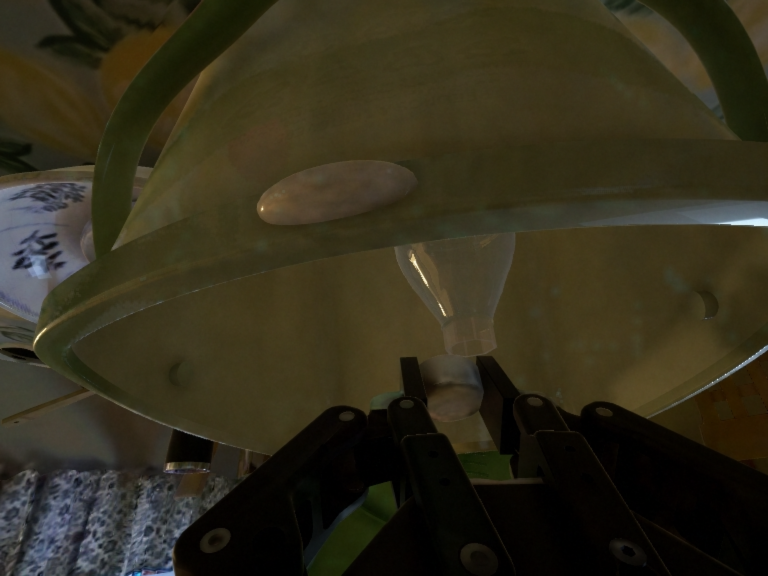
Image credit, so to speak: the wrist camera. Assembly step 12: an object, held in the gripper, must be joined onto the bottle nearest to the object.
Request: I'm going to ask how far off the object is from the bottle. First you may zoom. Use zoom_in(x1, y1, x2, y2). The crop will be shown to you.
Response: zoom_in(350, 230, 560, 440)
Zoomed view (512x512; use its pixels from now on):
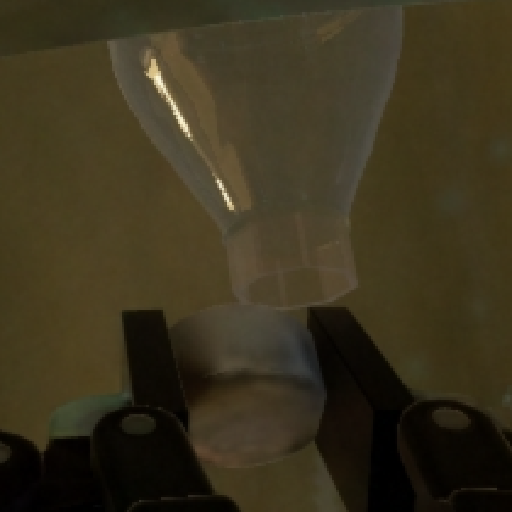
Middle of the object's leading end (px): (233, 353)
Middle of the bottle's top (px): (295, 288)
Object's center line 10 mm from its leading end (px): (241, 401)
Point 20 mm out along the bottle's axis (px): (312, 398)
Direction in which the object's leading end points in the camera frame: [-0.02, -0.64, 0.77]
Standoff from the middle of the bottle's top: 12 mm
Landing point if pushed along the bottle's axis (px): (224, 287)
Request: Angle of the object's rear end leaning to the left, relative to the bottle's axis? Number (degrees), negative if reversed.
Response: -3
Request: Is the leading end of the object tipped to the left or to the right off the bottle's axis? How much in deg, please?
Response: Left, 3 deg
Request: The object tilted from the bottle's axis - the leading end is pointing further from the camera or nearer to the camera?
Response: Further
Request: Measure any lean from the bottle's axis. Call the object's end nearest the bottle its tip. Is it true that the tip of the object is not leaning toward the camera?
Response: Yes
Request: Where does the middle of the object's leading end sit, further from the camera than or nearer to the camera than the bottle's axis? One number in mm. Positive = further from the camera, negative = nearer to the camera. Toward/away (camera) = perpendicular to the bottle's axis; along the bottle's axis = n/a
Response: -5
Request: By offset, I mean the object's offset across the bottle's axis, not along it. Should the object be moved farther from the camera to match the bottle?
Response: Yes
